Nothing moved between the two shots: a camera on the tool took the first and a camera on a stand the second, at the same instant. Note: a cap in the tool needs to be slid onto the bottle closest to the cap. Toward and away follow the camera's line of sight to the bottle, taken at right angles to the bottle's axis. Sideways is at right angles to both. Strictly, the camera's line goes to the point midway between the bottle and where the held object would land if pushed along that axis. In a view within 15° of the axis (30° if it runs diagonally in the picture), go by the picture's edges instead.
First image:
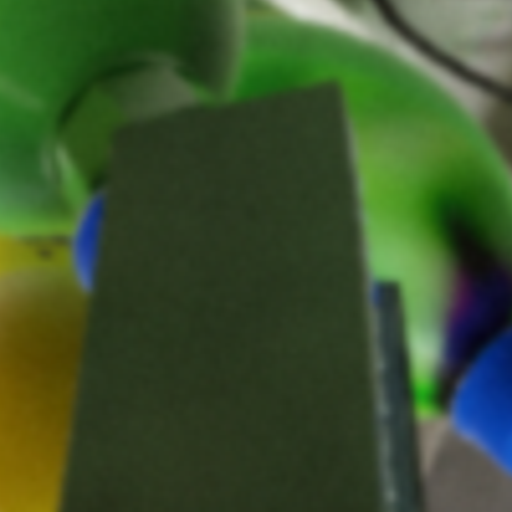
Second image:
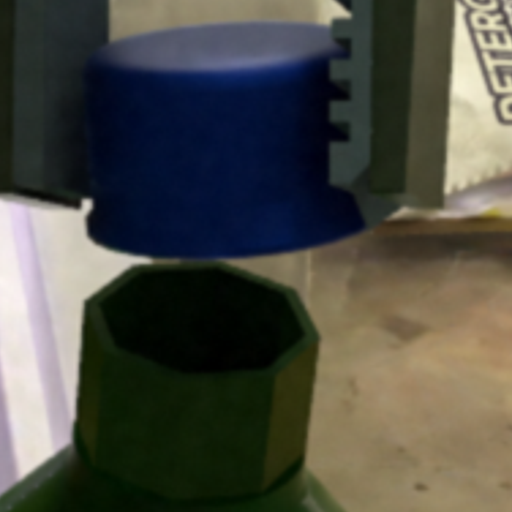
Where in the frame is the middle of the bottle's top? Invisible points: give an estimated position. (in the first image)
(179, 191)
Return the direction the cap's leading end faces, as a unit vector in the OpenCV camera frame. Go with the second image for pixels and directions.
[0.05, 0.96, 0.28]
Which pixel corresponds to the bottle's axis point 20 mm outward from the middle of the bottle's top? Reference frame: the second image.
(219, 153)
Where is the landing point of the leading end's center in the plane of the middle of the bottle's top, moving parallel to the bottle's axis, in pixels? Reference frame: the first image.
(164, 182)
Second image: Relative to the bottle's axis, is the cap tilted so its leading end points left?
no
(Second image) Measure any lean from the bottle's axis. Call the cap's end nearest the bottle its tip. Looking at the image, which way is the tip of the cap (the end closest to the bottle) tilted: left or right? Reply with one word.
right
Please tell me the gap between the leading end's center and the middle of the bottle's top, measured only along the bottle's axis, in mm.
12.2
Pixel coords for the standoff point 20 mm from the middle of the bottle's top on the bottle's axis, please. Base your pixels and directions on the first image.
(248, 267)
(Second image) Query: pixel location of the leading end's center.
(237, 218)
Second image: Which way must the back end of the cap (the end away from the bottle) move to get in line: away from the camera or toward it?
Toward it
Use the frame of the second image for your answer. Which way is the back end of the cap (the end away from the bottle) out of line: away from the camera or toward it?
Away from the camera
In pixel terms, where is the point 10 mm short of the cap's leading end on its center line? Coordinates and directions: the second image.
(230, 125)
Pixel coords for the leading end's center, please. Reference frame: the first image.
(203, 226)
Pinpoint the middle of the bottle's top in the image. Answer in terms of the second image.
(202, 318)
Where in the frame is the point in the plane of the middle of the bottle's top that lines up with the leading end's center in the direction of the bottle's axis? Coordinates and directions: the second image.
(227, 318)
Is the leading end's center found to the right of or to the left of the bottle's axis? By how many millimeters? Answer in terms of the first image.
0.6 mm left
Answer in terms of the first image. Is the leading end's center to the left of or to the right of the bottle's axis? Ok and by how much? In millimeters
0.6 mm left
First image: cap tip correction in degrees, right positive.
-14
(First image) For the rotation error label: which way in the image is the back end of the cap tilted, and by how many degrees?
Left, 14°
